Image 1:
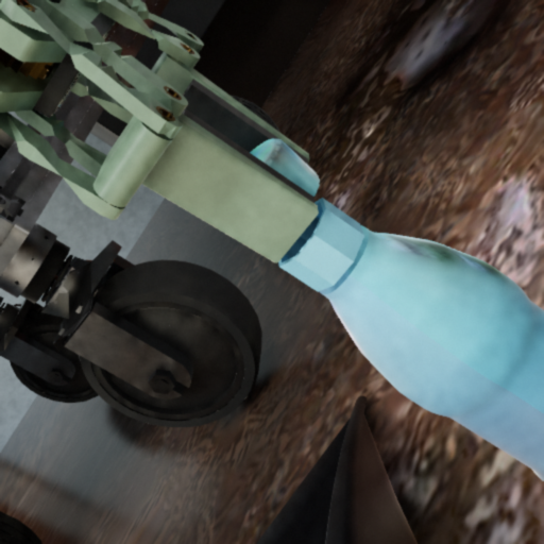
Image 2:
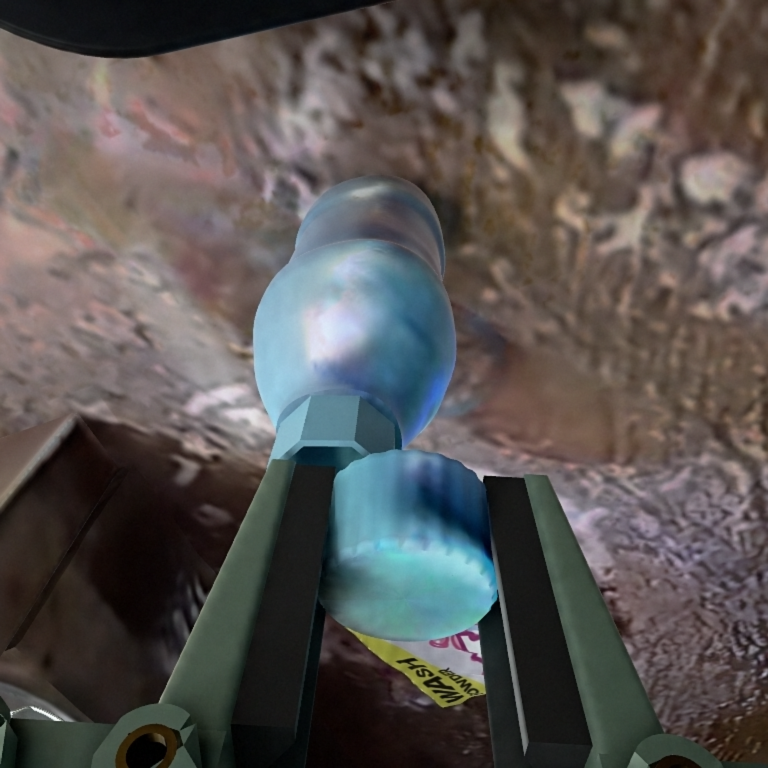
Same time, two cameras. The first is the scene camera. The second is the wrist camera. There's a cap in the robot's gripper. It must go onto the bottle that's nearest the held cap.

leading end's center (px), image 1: (286, 209)
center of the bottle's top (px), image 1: (300, 231)
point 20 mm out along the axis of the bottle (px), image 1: (251, 198)
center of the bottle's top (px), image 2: (330, 491)
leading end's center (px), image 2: (407, 505)
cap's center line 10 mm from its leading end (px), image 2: (406, 550)
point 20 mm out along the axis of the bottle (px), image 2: (318, 568)
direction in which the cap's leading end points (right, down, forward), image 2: [0.04, -0.65, 0.76]
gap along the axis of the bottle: 4.4 mm
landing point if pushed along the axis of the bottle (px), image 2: (407, 490)
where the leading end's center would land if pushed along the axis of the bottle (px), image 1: (296, 216)
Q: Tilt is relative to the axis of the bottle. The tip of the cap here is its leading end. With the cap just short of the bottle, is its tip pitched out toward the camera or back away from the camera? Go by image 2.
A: Out toward the camera
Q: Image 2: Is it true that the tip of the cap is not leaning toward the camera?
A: No
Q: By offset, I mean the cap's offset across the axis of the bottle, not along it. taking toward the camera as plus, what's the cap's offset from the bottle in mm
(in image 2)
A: +1.7 mm
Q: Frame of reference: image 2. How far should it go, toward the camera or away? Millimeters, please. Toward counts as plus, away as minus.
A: -1.7 mm
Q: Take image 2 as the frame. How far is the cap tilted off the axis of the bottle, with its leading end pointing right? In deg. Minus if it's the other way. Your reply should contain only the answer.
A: 0
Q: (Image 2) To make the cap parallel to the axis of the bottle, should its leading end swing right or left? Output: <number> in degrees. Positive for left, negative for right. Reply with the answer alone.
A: 0
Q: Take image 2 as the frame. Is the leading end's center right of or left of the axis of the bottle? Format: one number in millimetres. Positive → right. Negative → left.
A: 15.0
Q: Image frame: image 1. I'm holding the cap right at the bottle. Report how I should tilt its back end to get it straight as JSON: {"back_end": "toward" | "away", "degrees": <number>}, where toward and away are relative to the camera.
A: {"back_end": "away", "degrees": 3}
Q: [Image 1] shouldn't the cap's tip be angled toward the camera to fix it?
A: yes
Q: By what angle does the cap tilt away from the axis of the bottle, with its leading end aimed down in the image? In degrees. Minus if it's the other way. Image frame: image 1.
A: 9
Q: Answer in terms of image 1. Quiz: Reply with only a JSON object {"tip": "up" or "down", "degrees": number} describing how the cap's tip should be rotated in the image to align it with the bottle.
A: {"tip": "up", "degrees": 9}
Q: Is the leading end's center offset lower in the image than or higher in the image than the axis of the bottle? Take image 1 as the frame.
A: higher
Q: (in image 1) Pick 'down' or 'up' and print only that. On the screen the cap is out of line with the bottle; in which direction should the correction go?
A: down
